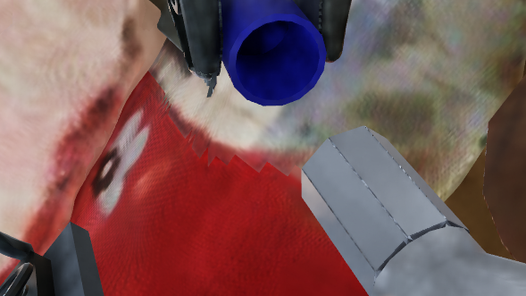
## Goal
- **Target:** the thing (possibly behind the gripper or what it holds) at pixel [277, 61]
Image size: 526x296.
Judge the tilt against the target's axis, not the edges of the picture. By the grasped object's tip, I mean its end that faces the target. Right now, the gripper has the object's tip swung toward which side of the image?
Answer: Left
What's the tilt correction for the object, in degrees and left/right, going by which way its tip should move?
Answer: 10° right
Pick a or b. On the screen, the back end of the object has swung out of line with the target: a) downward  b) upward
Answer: a
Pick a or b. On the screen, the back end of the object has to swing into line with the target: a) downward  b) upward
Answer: b
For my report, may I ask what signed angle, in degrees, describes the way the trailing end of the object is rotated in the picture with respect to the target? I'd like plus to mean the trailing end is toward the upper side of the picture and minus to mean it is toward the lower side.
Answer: -8°
